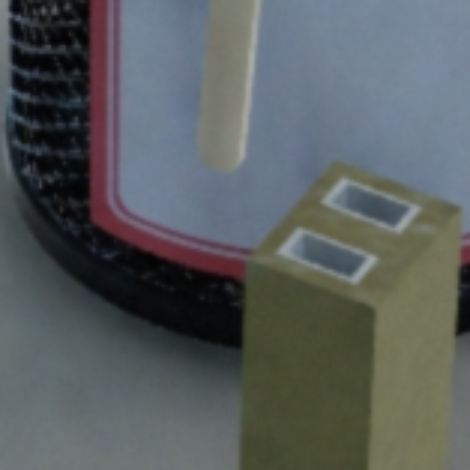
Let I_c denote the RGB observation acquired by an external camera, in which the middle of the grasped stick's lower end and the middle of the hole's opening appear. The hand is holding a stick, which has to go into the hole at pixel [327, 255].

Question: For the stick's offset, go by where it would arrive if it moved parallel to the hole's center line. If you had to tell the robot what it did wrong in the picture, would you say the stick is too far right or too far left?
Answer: I'd say it's too far left.

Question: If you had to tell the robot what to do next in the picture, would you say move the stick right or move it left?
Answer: I'd say move it right.

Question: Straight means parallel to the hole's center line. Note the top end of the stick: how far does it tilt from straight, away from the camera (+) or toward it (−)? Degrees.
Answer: 6.6°

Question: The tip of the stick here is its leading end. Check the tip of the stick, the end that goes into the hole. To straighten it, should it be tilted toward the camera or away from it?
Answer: Away from it

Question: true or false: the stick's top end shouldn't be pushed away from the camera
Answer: true

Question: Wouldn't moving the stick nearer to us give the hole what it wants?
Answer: Yes

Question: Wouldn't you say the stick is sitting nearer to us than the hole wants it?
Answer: No

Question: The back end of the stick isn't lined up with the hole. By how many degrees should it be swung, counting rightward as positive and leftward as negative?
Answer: -3.6°

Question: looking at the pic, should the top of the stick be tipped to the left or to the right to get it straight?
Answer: left

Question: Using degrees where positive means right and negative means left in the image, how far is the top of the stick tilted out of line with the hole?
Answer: 3.6°
